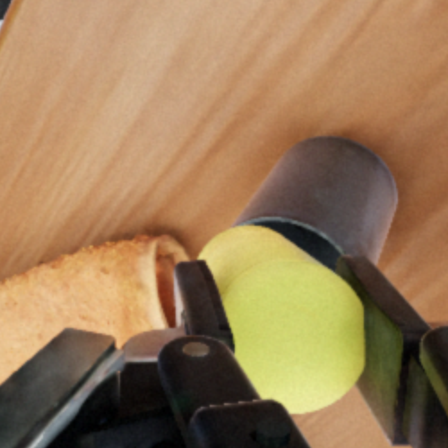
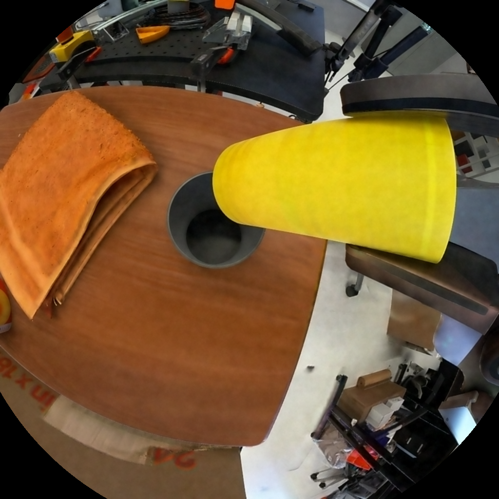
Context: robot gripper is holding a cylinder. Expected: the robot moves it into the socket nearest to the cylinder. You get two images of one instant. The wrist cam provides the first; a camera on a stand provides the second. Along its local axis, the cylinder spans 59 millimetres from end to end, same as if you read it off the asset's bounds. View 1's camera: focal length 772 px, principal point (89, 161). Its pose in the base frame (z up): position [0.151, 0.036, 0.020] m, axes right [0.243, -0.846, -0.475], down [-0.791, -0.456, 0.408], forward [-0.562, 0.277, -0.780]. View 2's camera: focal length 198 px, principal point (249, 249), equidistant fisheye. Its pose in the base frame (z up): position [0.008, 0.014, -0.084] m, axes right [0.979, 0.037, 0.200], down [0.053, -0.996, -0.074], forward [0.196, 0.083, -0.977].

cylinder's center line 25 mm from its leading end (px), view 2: (309, 180)
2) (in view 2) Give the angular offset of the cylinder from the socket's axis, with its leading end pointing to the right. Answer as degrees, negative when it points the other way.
-34
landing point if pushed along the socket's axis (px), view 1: (269, 246)
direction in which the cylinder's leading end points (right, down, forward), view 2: [-0.66, -0.20, 0.72]
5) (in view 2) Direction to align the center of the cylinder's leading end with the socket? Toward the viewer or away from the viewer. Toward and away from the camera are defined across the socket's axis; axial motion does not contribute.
toward
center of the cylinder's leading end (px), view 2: (248, 183)
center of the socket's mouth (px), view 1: (283, 284)
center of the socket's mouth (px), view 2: (217, 216)
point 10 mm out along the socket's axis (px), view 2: (218, 210)
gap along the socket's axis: 18.5 mm
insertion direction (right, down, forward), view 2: [-0.20, 0.07, 0.98]
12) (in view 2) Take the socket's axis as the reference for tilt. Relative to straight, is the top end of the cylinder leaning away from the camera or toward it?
It leans 6 degrees toward the camera.
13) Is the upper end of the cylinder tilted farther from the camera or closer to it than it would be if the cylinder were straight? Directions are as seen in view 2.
closer
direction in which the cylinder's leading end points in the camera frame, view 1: [0.07, -0.03, 1.00]
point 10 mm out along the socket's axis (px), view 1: (274, 303)
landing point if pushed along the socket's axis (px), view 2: (240, 199)
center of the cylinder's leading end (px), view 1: (249, 280)
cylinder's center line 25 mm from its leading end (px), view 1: (263, 299)
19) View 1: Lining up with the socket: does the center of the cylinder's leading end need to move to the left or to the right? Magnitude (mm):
right, 8.7 mm
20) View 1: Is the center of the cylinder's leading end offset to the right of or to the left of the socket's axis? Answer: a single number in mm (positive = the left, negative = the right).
+8.7
